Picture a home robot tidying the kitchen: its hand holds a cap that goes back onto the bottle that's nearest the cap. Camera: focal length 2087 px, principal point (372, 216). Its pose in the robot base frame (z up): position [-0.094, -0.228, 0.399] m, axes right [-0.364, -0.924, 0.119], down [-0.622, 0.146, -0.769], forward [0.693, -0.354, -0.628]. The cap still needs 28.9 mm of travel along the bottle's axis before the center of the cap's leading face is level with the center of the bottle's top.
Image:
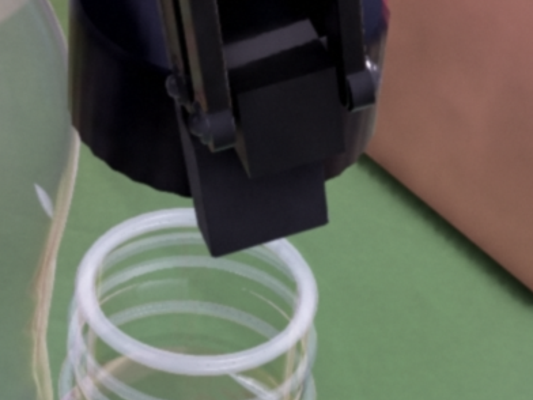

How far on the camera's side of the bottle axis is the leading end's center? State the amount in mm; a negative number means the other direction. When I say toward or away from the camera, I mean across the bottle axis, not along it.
-2.3
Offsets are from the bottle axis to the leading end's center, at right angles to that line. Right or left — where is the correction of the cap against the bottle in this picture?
Left
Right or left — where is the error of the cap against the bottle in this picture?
Right
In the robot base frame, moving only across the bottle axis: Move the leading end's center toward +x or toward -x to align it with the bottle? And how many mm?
-x, 1.7 mm
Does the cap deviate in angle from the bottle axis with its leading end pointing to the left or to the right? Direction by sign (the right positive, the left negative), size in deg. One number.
1
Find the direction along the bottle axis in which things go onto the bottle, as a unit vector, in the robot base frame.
[0.00, 0.00, -1.00]
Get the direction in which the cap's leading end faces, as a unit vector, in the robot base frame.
[-0.01, -0.02, -1.00]
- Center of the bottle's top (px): (197, 282)
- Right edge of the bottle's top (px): (318, 292)
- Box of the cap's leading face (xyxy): [68, 18, 377, 201]
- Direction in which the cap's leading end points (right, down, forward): [-0.10, 0.77, 0.63]
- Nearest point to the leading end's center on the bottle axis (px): (212, 114)
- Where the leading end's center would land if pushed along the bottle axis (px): (207, 271)
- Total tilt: 1°
